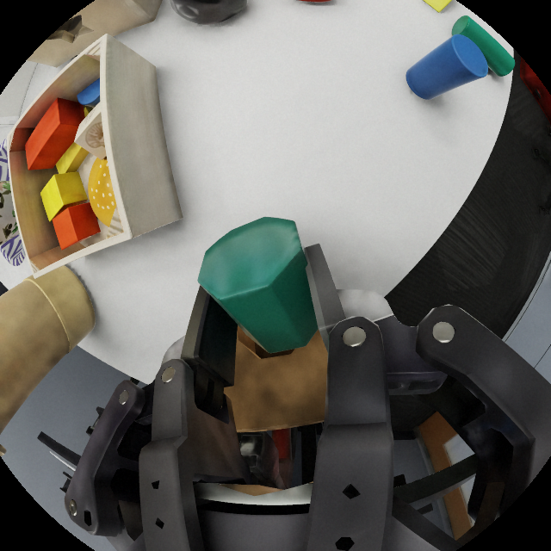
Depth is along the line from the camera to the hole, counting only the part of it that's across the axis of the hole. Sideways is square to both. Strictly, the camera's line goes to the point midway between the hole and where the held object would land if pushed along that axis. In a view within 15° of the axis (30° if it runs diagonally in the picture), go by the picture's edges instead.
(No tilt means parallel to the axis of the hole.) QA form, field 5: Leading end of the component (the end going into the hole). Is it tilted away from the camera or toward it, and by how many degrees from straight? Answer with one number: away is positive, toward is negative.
-7°
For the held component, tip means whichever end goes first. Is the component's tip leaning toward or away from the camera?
It's leaning toward the camera.
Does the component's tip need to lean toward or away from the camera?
It needs to lean away from the camera.
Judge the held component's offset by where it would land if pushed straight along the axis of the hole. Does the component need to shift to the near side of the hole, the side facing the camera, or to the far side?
far
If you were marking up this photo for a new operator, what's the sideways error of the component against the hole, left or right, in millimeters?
Right, 7.2 mm
